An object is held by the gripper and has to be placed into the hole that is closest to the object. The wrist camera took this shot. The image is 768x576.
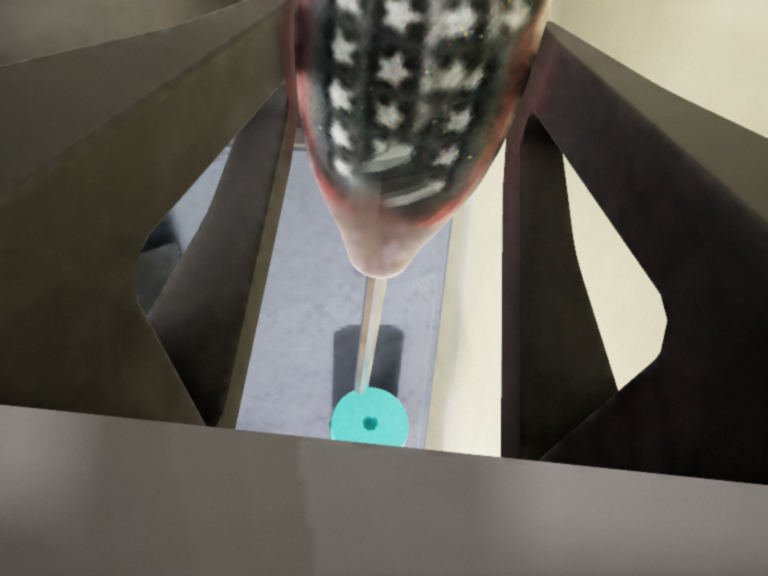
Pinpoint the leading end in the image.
(360, 388)
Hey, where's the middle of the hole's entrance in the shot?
(370, 422)
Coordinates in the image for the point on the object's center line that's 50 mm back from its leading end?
(370, 326)
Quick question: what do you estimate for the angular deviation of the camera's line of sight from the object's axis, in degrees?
21.0 deg
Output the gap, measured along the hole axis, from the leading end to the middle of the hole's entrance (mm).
26.8 mm
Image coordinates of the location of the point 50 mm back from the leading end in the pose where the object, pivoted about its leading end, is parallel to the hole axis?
(369, 316)
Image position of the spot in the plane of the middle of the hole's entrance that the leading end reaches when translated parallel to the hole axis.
(357, 417)
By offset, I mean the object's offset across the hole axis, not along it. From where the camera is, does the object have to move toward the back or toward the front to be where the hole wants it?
front
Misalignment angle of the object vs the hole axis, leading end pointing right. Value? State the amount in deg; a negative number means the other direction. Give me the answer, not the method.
-0.7
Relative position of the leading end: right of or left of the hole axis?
left
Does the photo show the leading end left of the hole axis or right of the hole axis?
left
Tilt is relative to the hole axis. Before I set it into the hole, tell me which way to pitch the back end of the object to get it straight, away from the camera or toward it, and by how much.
Away from the camera by 3.8°
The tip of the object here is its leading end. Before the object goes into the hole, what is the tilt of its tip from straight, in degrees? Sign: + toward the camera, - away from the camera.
-3.8°
